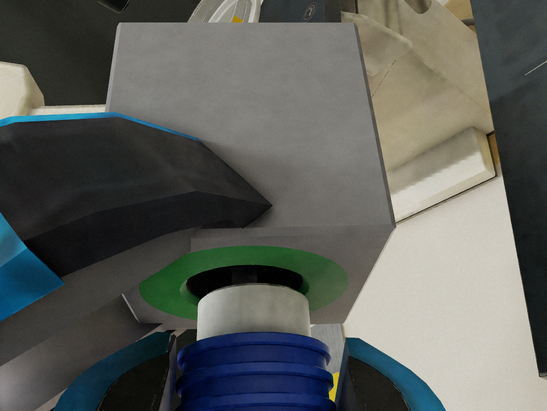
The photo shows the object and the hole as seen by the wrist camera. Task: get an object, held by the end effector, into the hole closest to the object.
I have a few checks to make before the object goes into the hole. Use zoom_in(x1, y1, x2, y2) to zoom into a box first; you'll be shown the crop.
zoom_in(100, 181, 330, 411)
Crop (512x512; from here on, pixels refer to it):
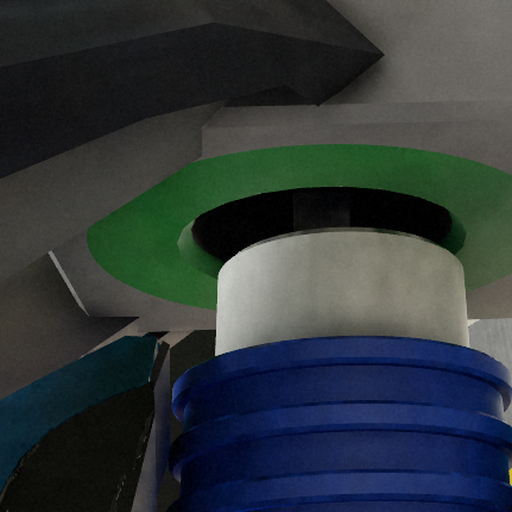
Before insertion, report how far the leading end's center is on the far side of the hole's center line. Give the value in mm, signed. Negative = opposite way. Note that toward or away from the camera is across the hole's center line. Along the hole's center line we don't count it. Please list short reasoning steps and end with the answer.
Leading end at (341, 271), hole at (321, 243)
Gap along the axis ≈ 1.3 mm
Pushed straight in, it lands at (340, 262)
Its miss has a component of 19.9 px to the far side
Scale that way ≈ 2.74 px/mm
Offset = 19.9 / 2.74 = 7.3 mm
Answer: 7.3
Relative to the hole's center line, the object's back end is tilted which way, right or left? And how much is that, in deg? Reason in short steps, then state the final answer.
Leading end at (341, 271)
20 mm back along its center line: (344, 427)
If it were straight, that would be at (348, 428)
The difference has a component of 3.8 px left
At about 8.17 px/mm, that's 3.8 / 8.17 = 0.5 mm
Its back end leans asin(0.5 / 20) = 1° that way, so its leading end points right
Answer: 1 degree left
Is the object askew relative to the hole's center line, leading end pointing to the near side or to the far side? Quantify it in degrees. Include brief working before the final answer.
Leading end at (341, 271)
20 mm back along its center line: (344, 427)
If it were straight, that would be at (348, 428)
The difference has a component of 0.7 px to the near side
At about 1.81 px/mm, that's 0.7 / 1.81 = 0.4 mm
Its back end leans asin(0.4 / 20) = 1° that way, so its leading end points to the far side
Answer: 1 degree to the far side
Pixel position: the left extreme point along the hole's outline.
(183, 250)
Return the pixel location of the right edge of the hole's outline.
(458, 236)
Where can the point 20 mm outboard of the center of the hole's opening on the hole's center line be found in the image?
(327, 404)
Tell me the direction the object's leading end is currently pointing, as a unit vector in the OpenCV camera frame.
[-0.04, -0.86, 0.52]
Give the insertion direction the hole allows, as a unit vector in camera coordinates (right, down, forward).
[-0.06, -0.86, 0.50]
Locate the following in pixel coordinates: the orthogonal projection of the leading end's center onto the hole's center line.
(321, 253)
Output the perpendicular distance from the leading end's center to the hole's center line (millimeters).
7.7
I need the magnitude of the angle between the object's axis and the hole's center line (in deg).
2
